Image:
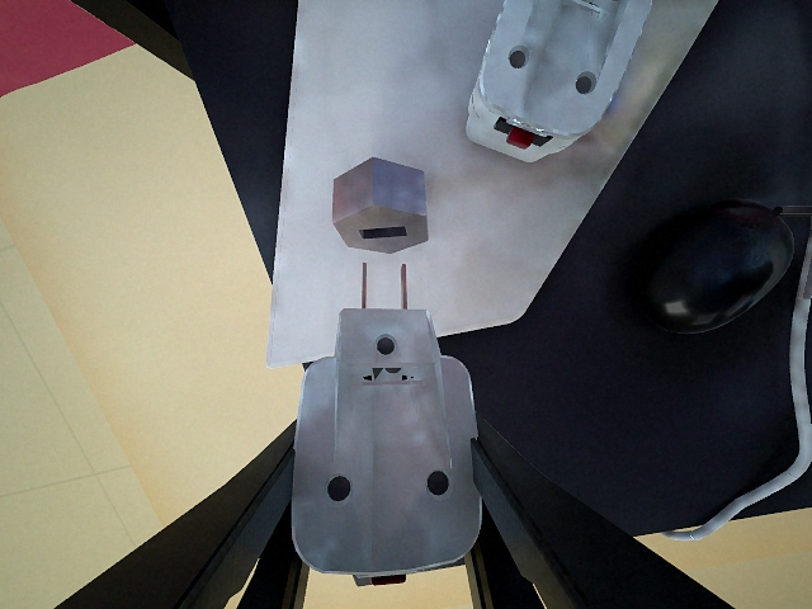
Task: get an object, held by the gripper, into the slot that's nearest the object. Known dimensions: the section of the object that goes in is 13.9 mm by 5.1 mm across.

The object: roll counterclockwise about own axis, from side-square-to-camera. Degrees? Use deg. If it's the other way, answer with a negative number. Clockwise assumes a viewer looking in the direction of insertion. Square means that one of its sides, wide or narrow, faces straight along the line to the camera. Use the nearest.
-4
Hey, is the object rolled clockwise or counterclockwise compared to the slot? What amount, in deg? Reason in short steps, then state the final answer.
Across its leading end, its midline runs from [362, 265] to [405, 266]
Matched to the slot, that would run from [363, 267] to [405, 264]
So it's rolled about 13° clockwise
=> 13° clockwise
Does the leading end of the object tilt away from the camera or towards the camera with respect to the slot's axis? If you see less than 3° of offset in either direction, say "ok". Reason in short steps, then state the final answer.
If it were straight, the object would be seen about 67° from end-on
It's seen about 66° from end-on
Its rear end leans 67 - 66 = 1° towards the camera, so its leading end points away from the camera
=> ok
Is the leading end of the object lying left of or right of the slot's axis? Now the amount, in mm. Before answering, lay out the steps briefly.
Leading end at [384, 266], slot at [383, 232]
Gap along the axis ≈ 11.8 mm
Pushed straight in, it lands at [383, 233]
Its miss has a component of 0.6 px right
Scale that way ≈ 2.99 px/mm
Offset = 0.6 / 2.99 = 0.2 mm
=> 0.2 mm right
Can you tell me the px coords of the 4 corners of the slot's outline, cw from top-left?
[358, 229], [405, 226], [407, 235], [362, 239]
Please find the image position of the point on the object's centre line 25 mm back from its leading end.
[384, 342]
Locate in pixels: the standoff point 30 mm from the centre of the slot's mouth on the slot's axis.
[383, 320]
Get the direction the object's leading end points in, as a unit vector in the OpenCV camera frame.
[-0.02, -0.95, 0.30]
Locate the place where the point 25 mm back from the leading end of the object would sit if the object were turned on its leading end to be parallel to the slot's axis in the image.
[384, 342]
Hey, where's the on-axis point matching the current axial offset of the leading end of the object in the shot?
[383, 265]
